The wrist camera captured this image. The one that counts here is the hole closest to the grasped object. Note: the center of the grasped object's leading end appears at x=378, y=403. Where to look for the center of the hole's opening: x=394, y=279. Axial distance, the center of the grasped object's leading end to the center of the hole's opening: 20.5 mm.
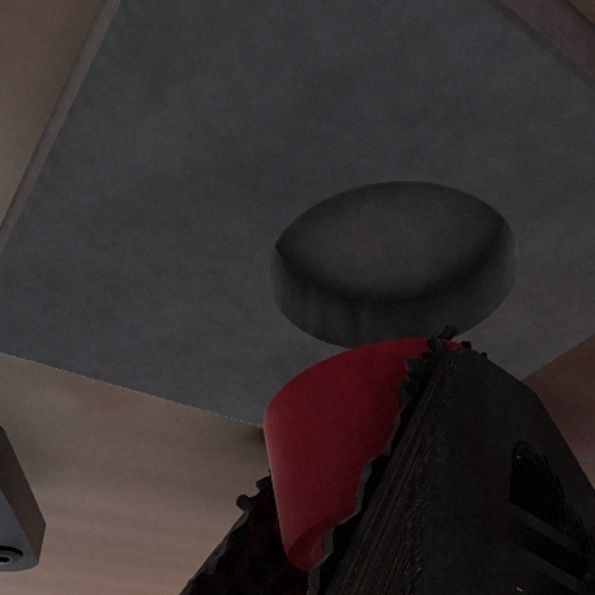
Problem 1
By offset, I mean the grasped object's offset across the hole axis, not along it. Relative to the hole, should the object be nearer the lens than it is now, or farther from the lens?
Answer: Nearer

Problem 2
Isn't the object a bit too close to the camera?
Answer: No

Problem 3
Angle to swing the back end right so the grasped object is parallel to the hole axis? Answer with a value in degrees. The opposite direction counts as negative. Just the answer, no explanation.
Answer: -9

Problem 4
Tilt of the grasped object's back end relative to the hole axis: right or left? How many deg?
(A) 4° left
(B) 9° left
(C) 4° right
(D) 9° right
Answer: D

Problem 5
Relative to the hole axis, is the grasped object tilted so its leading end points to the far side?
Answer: No

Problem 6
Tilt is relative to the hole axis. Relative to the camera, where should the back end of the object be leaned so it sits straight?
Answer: Toward the camera
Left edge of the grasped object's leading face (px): x=264, y=430
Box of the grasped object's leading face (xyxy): [263, 335, 489, 455]
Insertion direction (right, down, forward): [-0.08, -0.84, 0.54]
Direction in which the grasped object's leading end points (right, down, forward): [-0.24, -0.84, 0.48]
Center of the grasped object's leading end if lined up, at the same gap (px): x=406, y=393
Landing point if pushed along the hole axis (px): x=369, y=289
